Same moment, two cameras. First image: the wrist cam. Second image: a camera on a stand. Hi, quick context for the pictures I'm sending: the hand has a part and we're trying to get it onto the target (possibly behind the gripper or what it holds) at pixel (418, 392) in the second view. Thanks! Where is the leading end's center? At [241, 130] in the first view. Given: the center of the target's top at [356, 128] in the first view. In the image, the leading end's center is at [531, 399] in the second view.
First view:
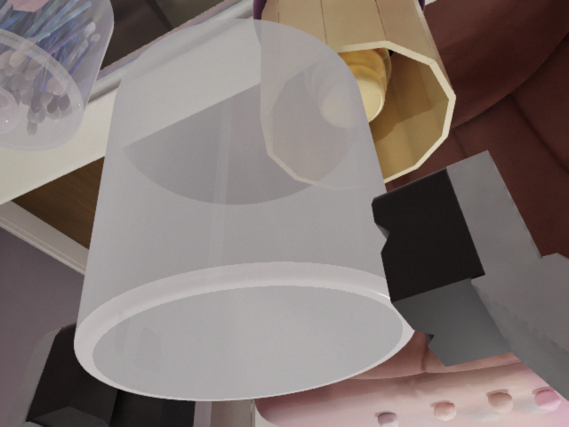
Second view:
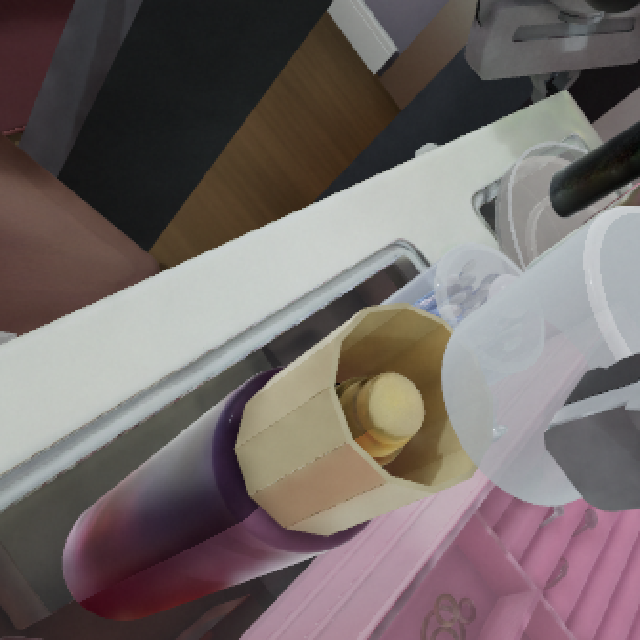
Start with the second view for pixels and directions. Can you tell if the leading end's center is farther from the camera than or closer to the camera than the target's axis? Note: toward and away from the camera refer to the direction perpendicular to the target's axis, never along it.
Farther
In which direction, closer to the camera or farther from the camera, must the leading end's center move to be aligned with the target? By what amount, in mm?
Closer, 22.5 mm
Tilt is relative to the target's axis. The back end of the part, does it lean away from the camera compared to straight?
No
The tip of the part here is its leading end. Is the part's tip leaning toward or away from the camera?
It's leaning away from the camera.
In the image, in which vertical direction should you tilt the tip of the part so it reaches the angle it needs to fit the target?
Up
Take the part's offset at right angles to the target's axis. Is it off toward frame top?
No
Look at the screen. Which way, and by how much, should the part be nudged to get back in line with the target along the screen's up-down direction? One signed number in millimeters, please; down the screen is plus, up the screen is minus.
-12.9 mm
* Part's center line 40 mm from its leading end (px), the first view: [254, 316]
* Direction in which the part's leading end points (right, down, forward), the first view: [-0.10, -0.81, 0.58]
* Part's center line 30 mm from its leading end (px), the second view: [623, 347]
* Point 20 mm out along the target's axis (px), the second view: [478, 358]
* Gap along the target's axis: 8.2 mm
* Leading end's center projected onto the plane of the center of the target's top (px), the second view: [507, 410]
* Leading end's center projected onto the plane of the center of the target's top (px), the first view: [243, 104]
